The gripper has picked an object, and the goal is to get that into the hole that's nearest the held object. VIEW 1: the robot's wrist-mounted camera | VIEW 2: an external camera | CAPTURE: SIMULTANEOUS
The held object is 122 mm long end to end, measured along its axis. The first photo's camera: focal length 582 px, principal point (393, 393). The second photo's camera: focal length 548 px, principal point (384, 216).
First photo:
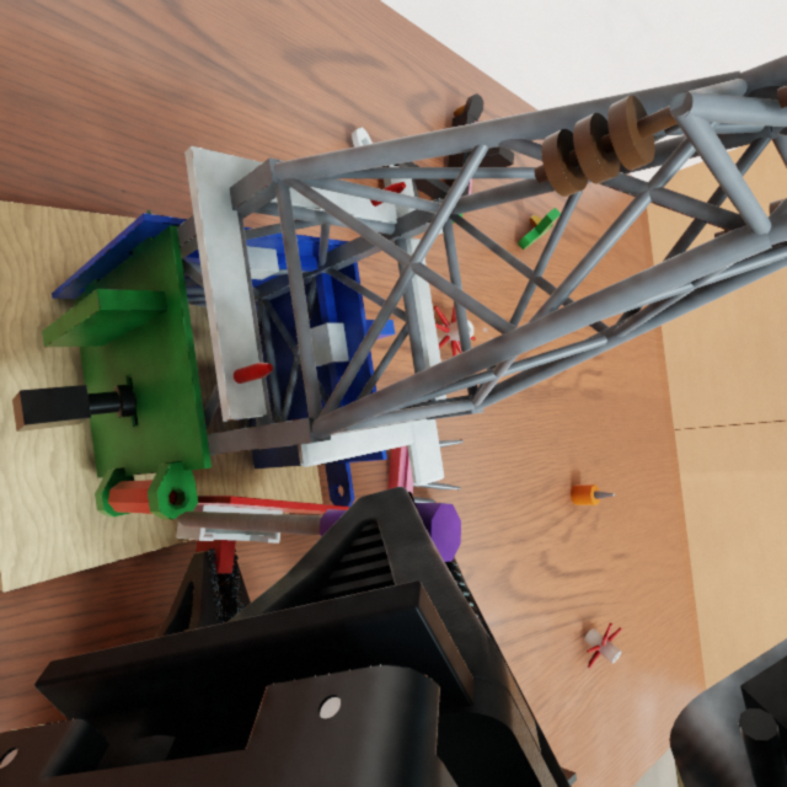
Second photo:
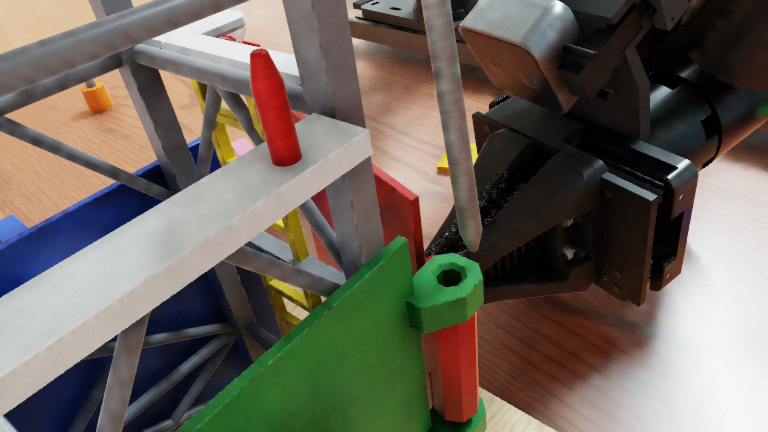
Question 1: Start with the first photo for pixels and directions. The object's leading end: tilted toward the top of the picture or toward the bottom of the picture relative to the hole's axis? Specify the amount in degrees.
0.4° up

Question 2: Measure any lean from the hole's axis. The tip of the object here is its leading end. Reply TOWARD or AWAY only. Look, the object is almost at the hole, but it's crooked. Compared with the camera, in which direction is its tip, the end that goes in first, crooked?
TOWARD

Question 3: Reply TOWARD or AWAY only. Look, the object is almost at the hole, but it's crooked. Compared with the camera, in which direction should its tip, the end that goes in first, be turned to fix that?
AWAY
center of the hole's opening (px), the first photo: (178, 497)
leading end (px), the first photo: (178, 518)
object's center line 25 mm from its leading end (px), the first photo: (218, 520)
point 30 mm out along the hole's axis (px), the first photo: (214, 496)
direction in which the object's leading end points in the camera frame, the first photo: [-0.80, 0.10, 0.59]
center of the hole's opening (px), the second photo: (449, 274)
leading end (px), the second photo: (473, 250)
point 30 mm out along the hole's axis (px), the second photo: (442, 180)
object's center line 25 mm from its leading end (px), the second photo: (460, 166)
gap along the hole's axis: 4 mm
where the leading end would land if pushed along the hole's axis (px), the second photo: (474, 261)
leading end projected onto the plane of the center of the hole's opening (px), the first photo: (174, 518)

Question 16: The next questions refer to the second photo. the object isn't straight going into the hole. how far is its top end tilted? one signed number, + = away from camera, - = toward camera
+6.9°

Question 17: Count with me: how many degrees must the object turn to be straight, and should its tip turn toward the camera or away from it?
6.9 degrees, away from the camera.
